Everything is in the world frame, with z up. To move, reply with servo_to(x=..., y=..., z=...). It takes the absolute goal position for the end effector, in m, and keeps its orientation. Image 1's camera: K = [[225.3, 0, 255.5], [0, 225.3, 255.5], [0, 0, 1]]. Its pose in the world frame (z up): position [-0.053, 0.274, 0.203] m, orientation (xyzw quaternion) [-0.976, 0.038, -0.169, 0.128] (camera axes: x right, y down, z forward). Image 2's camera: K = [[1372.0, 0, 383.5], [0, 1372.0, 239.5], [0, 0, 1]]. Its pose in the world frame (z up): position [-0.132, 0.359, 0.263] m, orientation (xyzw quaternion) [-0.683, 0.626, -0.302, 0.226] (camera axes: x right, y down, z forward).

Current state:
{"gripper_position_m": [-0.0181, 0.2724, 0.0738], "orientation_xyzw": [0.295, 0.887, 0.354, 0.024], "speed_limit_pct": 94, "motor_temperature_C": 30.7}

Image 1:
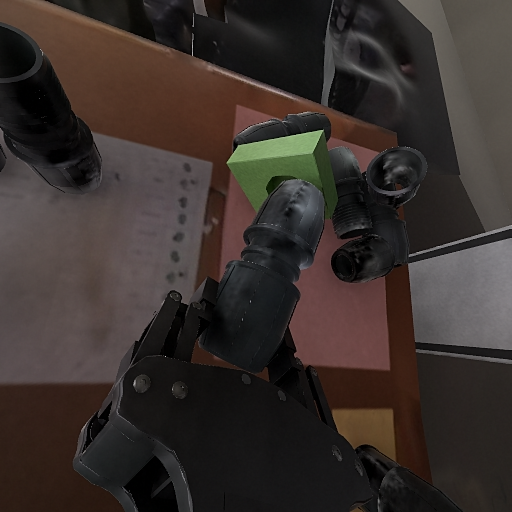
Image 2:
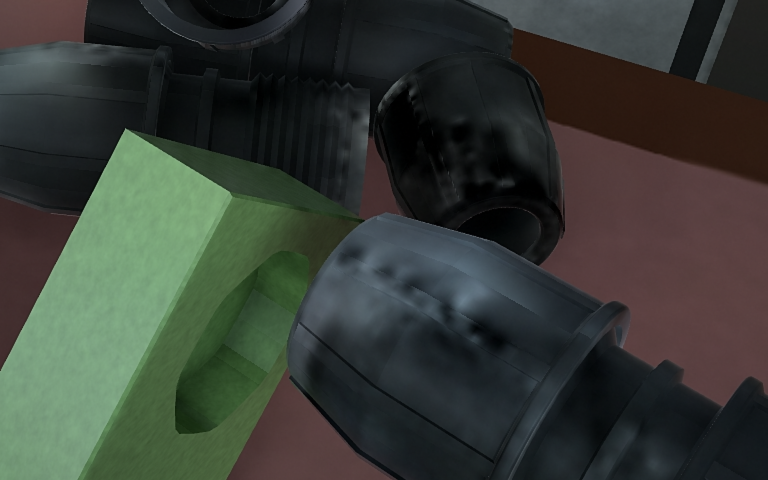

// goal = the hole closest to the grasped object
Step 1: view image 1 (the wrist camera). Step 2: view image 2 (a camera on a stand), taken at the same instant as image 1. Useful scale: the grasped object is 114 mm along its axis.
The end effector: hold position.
servo_to(x=-0.0181, y=0.2724, z=0.0738)
